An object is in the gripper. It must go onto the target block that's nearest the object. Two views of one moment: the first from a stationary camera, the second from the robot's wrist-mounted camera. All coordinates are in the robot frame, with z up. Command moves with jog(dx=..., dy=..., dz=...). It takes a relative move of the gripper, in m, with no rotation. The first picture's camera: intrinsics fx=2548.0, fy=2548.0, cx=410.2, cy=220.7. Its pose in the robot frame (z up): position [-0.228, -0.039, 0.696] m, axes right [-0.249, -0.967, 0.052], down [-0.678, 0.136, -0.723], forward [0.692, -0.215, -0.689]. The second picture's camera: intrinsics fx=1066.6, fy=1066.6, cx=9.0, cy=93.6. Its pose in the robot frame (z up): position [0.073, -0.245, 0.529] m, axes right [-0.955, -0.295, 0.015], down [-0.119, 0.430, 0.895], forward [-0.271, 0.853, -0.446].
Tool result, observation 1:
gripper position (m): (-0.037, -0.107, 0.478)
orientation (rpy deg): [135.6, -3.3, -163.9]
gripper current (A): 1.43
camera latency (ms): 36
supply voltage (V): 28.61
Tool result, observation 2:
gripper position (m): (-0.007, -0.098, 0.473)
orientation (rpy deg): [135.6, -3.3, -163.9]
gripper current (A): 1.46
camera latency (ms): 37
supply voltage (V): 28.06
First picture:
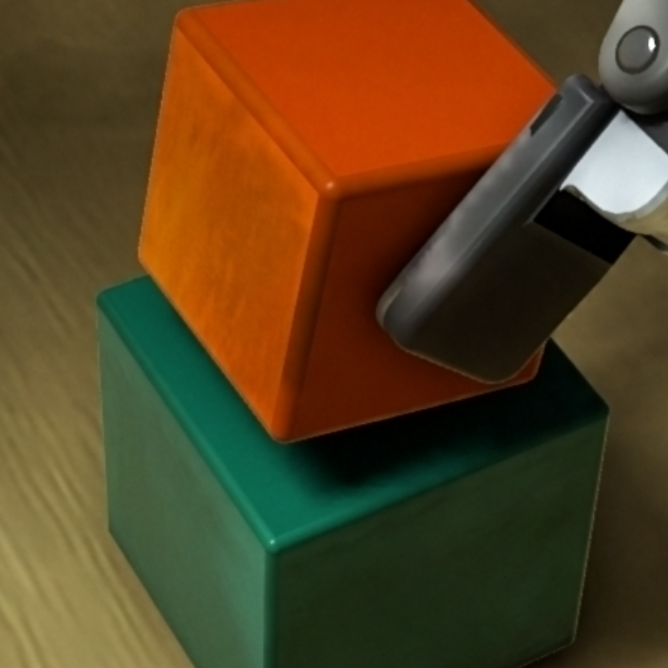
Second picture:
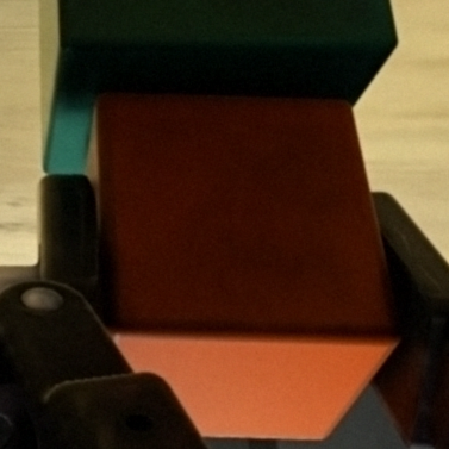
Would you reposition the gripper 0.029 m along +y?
jog(dx=0.000, dy=0.029, dz=0.000)
